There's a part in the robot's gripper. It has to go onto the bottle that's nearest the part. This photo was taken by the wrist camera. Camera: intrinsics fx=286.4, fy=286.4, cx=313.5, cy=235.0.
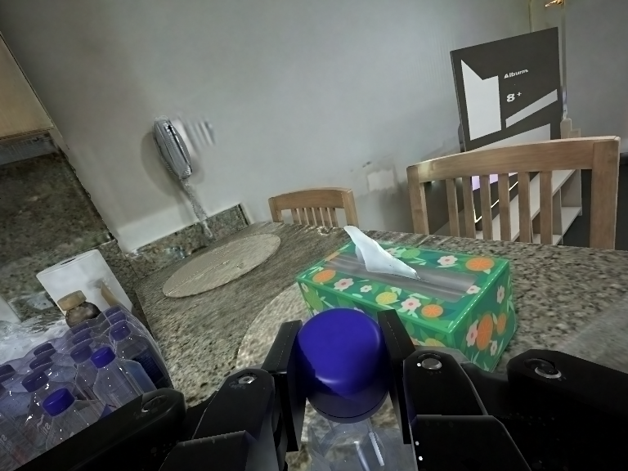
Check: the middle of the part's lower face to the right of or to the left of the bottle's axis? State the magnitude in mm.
right, 9.0 mm
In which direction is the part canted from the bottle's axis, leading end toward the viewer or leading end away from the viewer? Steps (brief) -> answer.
If it were straight, the part would be seen about 45° from end-on
It's seen about 29° from end-on
Its top leans 45 - 29 = 16° toward the viewer, so its leading end points away from the viewer
Final answer: away
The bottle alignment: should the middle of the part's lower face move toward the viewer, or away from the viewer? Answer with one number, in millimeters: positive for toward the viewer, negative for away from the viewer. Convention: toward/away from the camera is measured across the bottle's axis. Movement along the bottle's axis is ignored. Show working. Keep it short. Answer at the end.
Leading end at [345, 376], bottle at [338, 429]
Gap along the axis ≈ 16.0 mm
Pushed straight on, it lands at [358, 409]
Its miss has a component of 8.7 px away from the viewer
Scale that way ≈ 2.62 px/mm
Offset = 8.7 / 2.62 = 3.3 mm
Final answer: 3.3
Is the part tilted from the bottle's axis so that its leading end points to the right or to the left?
left
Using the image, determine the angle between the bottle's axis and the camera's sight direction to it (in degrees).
38 degrees
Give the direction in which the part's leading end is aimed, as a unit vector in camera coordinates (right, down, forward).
[0.18, 0.81, 0.56]
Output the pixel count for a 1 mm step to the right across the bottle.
2.9
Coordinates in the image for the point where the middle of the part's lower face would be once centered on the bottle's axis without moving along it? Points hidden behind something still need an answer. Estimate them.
[324, 395]
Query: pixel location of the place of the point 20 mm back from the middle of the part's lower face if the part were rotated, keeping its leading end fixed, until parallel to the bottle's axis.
[328, 330]
